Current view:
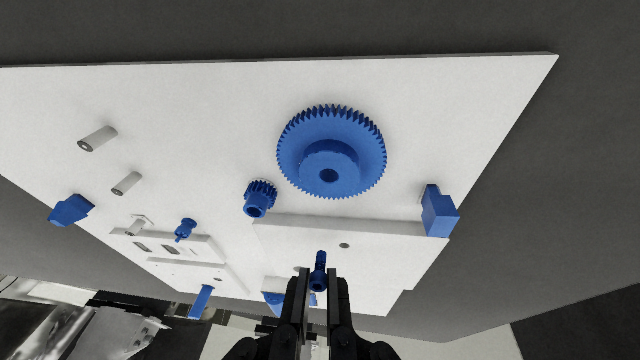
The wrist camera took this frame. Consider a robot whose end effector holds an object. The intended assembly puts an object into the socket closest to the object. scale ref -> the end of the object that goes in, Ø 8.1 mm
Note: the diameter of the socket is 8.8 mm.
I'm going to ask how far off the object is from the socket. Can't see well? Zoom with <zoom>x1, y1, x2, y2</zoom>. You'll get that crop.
<zoom>270, 210, 370, 310</zoom>
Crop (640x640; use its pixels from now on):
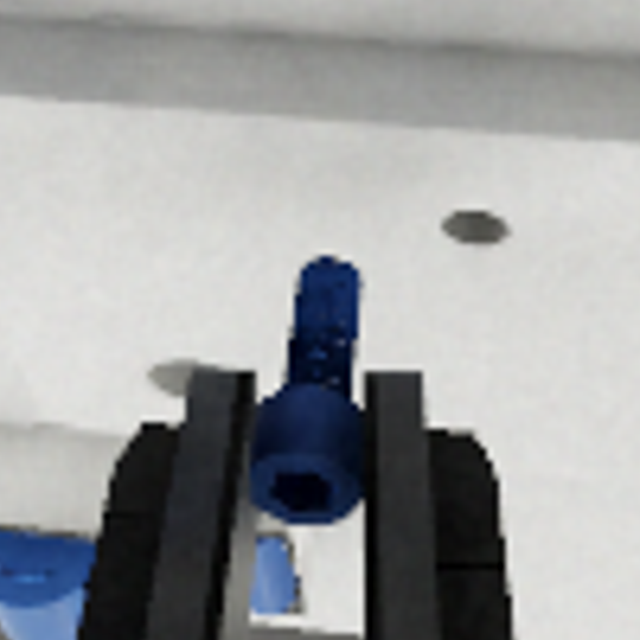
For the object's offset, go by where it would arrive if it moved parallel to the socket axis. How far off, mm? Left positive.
17.8 mm
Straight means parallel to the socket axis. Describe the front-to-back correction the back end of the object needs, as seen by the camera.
Leaning away from the camera
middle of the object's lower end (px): (330, 276)
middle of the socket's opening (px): (475, 229)
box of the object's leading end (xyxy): [298, 253, 363, 299]
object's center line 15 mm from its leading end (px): (318, 380)
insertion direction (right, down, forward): [0.12, -0.69, 0.72]
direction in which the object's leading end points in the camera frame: [0.10, -0.47, 0.87]
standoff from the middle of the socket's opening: 10.7 mm
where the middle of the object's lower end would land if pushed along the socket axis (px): (339, 198)
